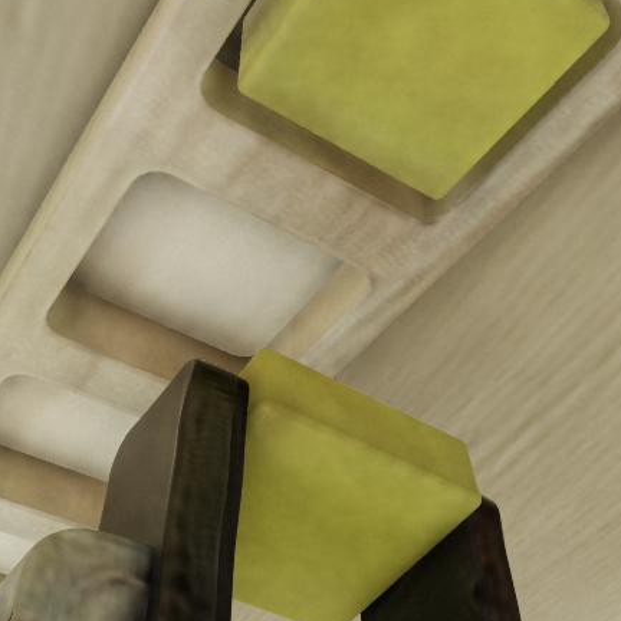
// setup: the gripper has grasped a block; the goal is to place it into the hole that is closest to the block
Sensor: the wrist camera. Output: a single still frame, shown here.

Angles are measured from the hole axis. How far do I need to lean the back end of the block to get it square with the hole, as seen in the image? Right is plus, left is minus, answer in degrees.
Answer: -3°
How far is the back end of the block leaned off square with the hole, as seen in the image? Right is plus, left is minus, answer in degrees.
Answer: 3°
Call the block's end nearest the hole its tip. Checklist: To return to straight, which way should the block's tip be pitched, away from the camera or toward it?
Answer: The tip should be pitched 9° toward the camera.
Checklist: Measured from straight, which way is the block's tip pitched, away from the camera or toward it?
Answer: The tip is pitched 9° away from the camera.
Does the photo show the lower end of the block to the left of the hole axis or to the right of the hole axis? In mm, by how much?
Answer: 14.8 mm right
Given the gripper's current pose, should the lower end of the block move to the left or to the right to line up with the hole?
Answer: left
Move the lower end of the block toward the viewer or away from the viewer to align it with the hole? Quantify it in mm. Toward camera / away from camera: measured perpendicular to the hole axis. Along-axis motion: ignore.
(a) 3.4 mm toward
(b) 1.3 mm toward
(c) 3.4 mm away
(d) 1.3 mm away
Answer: d
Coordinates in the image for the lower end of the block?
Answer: (299, 469)
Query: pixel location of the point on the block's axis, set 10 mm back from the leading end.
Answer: (304, 530)
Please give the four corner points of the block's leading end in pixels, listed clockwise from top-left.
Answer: (262, 340), (469, 439), (329, 573), (135, 498)
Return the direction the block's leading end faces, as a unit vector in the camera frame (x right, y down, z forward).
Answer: [-0.03, -0.59, 0.81]
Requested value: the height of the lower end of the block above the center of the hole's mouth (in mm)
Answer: 30.5
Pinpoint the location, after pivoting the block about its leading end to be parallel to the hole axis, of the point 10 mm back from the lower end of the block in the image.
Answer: (299, 537)
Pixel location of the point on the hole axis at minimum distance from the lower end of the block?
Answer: (186, 469)
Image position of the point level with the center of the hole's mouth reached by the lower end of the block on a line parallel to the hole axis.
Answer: (299, 304)
